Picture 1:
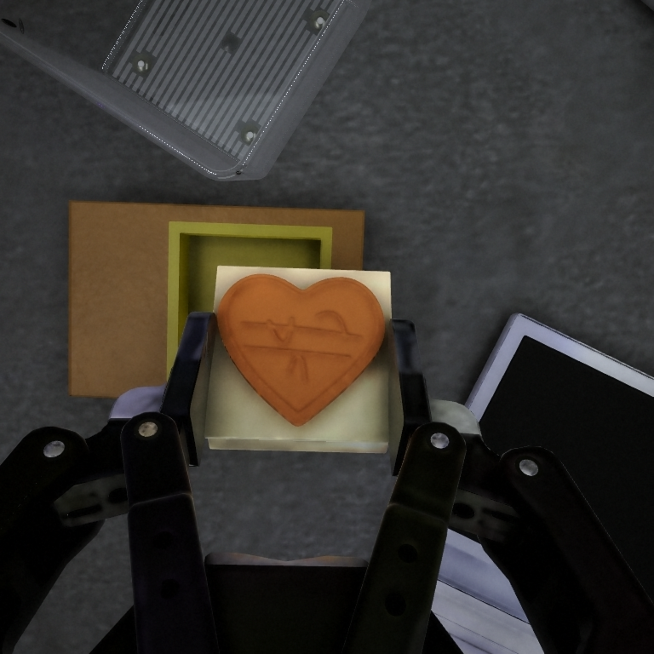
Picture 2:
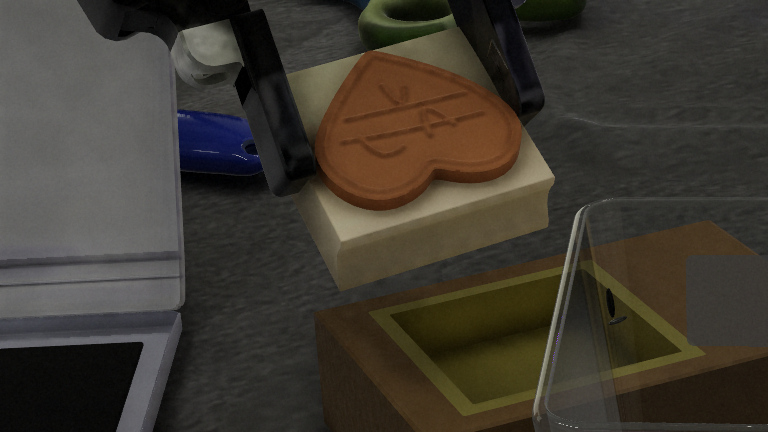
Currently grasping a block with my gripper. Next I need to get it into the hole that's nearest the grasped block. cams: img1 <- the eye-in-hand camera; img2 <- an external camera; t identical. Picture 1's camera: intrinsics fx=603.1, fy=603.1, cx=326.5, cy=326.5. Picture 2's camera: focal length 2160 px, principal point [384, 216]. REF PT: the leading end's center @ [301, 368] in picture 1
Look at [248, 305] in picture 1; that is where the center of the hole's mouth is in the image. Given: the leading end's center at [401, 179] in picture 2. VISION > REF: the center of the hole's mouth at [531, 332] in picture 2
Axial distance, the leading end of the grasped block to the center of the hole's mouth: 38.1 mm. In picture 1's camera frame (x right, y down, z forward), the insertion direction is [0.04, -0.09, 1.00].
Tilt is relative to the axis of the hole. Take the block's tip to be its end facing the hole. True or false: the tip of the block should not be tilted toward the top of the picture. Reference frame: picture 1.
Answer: False
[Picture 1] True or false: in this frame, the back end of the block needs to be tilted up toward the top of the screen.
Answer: False
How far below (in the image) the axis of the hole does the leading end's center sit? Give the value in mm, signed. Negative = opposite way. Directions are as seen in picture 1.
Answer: 17.3
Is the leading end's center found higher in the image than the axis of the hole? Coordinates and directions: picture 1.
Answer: No
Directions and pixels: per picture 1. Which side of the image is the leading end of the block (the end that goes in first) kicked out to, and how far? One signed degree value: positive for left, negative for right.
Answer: 4.9°
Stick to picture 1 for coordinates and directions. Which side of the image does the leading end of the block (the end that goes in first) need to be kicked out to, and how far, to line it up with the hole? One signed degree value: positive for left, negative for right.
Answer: -4.9°
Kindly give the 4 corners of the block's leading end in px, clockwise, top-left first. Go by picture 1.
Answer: [224, 290], [382, 296], [386, 453], [209, 449]
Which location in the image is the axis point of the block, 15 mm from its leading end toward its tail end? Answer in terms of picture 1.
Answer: [301, 351]
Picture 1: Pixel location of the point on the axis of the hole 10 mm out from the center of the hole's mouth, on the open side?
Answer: [243, 307]
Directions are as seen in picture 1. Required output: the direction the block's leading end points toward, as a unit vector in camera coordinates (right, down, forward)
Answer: [-0.05, 0.38, 0.93]
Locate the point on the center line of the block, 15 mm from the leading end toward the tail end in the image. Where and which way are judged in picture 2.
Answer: [403, 136]
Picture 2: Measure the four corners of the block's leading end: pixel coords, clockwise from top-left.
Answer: [258, 133], [457, 76], [548, 228], [339, 292]
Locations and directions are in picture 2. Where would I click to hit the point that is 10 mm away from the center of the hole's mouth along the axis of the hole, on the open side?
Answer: [529, 294]
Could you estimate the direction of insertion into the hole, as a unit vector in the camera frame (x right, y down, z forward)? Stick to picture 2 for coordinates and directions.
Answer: [0.08, 0.92, 0.39]
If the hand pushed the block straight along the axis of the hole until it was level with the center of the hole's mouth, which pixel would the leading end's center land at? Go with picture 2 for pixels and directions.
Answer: [412, 327]
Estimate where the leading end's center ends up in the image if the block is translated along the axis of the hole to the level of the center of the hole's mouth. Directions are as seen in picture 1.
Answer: [310, 352]
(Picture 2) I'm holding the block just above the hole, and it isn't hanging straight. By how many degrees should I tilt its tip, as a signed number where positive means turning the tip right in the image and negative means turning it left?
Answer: 6.0°
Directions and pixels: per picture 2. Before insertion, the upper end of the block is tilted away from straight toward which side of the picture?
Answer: Right
